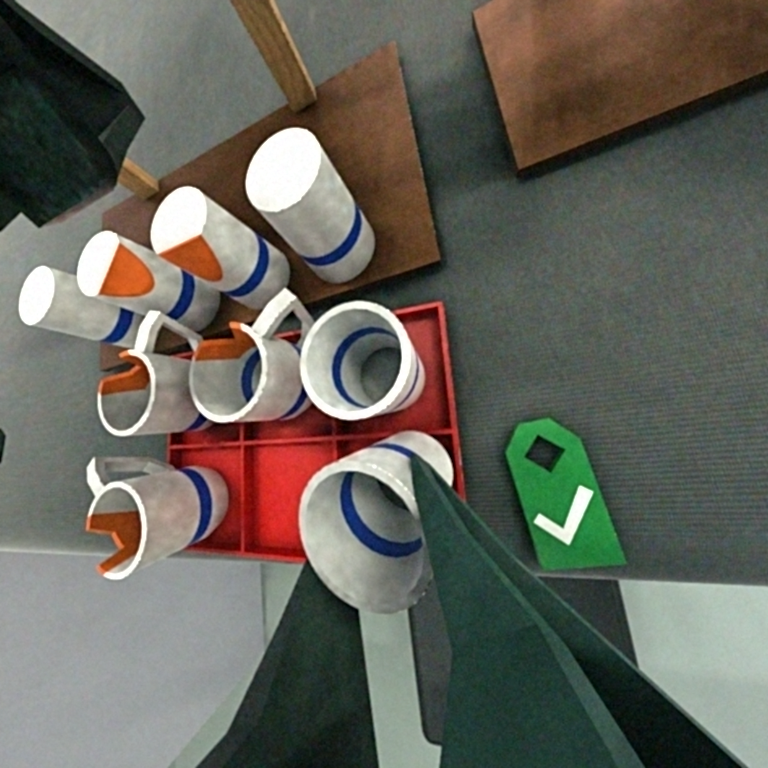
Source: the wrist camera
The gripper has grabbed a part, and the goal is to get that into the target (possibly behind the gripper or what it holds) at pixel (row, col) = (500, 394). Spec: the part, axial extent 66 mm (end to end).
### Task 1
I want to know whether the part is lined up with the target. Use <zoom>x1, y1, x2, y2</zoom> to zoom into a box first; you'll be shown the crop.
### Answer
<zoom>260, 270, 650, 660</zoom>
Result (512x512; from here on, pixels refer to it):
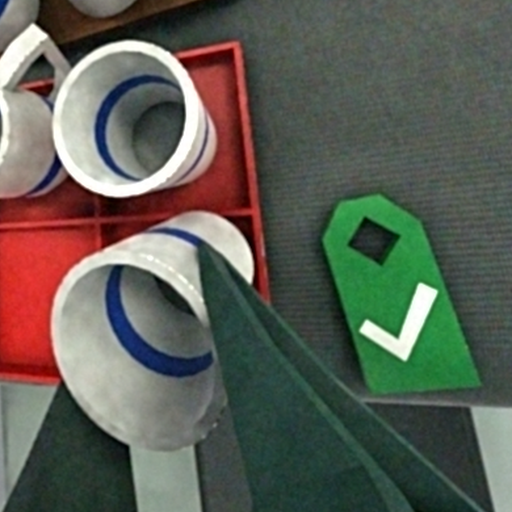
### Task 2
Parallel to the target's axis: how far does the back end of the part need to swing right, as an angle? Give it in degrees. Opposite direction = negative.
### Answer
+6
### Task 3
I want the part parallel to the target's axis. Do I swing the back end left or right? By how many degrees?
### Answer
Right, 6°
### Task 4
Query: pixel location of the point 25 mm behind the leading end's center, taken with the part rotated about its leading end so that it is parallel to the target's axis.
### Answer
(189, 275)
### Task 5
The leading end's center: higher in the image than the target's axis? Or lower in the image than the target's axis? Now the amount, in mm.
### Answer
Higher, 20.4 mm
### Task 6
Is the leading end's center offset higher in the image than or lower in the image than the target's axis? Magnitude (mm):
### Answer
Higher, 20.4 mm
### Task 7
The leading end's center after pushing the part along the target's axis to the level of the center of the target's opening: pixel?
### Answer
(204, 258)
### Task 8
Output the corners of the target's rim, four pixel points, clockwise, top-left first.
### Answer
(99, 222), (252, 214), (272, 399), (107, 383)
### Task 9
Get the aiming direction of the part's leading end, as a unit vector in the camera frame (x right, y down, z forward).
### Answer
[0.39, -0.04, 0.92]
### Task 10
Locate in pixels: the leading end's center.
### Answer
(202, 261)
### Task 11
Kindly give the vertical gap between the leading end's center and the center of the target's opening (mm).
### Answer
5.5 mm
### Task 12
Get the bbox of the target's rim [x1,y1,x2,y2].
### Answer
[99, 214, 272, 399]
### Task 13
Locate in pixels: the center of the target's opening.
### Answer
(177, 302)
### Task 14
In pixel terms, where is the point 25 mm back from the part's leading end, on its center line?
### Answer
(182, 284)
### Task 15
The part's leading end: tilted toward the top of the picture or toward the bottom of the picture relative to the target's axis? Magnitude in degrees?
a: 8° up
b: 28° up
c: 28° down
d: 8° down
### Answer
a
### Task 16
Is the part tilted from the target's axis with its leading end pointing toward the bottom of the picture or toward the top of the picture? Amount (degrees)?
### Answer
Up, 8°
